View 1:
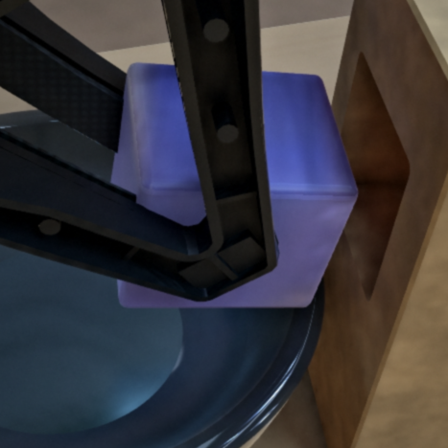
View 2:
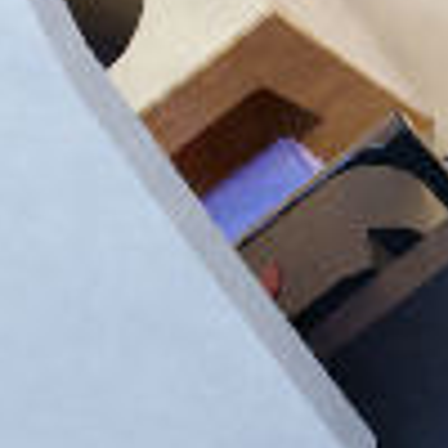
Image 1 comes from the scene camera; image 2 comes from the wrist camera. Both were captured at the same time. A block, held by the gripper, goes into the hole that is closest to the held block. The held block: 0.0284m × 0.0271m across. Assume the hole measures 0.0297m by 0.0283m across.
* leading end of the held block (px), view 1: (317, 192)
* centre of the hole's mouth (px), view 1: (364, 177)
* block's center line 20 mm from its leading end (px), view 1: (196, 188)
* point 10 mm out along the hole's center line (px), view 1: (303, 179)
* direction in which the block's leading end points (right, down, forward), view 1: [0.97, 0.03, 0.26]
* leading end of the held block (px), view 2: (245, 209)
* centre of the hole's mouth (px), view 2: (221, 162)
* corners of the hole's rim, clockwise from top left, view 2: (102, 208), (261, 84), (327, 119), (187, 227)
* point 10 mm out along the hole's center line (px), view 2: (257, 216)
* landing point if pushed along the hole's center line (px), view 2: (222, 175)
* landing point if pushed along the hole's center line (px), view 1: (355, 191)
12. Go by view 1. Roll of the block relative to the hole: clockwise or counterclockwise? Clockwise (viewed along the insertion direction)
clockwise
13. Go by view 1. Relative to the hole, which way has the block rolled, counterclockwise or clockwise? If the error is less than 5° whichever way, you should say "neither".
neither
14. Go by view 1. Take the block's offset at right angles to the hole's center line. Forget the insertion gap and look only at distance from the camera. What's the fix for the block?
Move it toward the camera.
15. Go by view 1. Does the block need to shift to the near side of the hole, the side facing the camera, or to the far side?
near
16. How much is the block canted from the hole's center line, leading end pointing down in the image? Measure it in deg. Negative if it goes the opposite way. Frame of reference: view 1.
4
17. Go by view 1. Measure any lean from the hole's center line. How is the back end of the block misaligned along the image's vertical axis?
Tilted up
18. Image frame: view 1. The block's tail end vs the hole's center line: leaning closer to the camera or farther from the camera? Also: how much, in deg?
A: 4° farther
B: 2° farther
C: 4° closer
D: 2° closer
C
